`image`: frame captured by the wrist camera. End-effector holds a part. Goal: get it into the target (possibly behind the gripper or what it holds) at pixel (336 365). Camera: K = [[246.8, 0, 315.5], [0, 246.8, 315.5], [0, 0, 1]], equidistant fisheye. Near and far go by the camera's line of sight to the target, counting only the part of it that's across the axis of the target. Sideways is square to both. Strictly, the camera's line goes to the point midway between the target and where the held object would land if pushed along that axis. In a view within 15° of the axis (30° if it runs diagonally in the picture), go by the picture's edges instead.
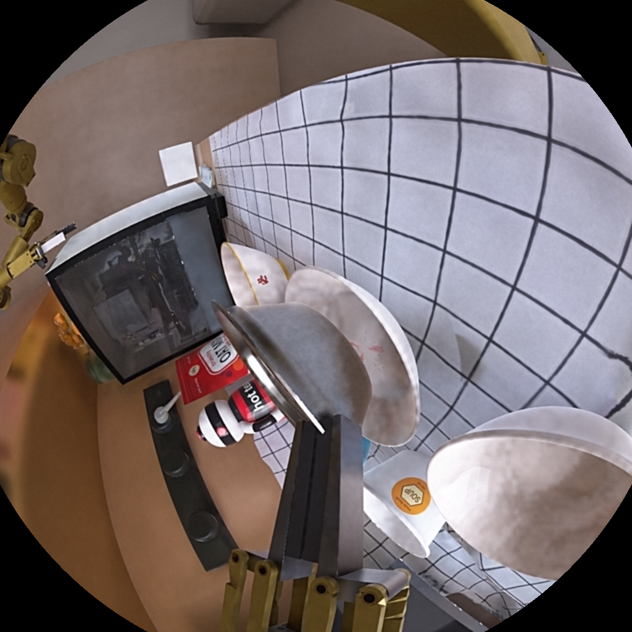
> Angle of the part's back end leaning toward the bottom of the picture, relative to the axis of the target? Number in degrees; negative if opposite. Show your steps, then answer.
Leading end at [327, 353]
50 mm back along its center line: [279, 391]
If it were straight, that would be at [274, 383]
The difference has a component of 9.4 px toward the bottom of the picture
At about 1.3 px/mm, that's 9.4 / 1.3 = 7.2 mm
Its back end leans asin(7.2 / 50) = 8° that way, so its leading end points toward the top of the picture
Answer: 8

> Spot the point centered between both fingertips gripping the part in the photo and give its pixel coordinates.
[329, 429]

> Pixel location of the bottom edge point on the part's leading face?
[364, 400]

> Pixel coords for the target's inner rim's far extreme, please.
[311, 378]

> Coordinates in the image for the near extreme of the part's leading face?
[349, 338]

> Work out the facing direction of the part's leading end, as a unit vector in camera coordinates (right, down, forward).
[0.75, -0.54, 0.39]

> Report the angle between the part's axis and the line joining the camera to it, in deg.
70 deg

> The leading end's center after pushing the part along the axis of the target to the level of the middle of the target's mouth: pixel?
[338, 347]
